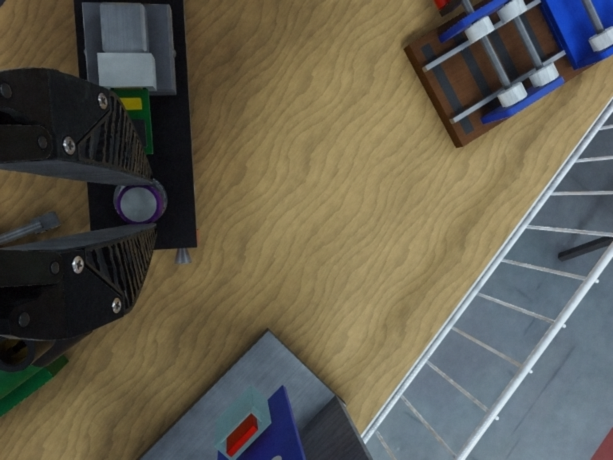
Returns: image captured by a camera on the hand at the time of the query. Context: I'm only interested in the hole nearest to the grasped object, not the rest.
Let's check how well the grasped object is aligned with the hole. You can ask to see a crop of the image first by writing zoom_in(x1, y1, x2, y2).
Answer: zoom_in(80, 140, 180, 240)
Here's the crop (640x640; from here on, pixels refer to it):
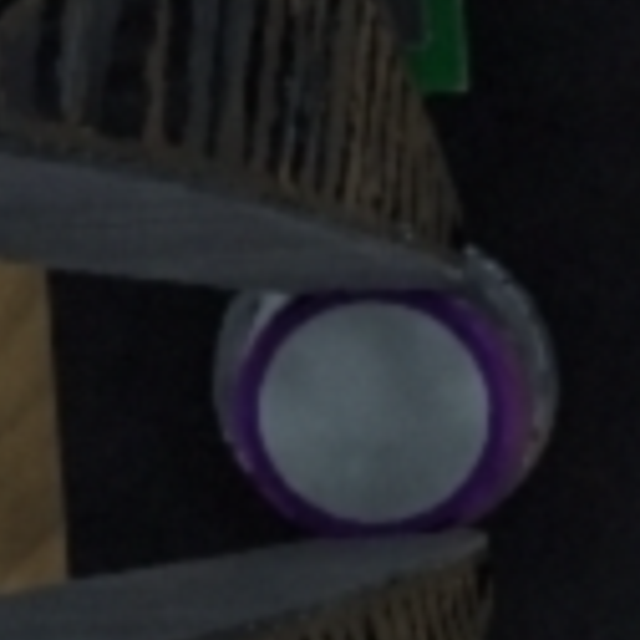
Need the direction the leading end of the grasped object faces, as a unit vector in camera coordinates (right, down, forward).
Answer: [-0.16, -0.05, 0.99]
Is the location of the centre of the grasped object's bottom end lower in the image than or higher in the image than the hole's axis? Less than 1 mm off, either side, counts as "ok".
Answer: lower
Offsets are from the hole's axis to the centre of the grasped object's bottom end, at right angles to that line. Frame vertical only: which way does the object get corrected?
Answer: Toward the top
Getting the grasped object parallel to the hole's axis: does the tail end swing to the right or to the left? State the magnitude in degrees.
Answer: 0 degrees
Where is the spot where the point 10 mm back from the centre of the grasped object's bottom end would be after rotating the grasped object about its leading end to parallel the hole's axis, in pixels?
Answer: [373, 415]
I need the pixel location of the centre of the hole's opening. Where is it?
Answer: [380, 381]
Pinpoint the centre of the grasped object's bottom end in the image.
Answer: [401, 412]
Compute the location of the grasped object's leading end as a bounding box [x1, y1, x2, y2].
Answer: [266, 283, 535, 541]
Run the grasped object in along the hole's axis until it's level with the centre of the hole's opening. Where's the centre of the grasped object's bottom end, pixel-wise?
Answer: [419, 410]
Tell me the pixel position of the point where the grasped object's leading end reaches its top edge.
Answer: [398, 283]
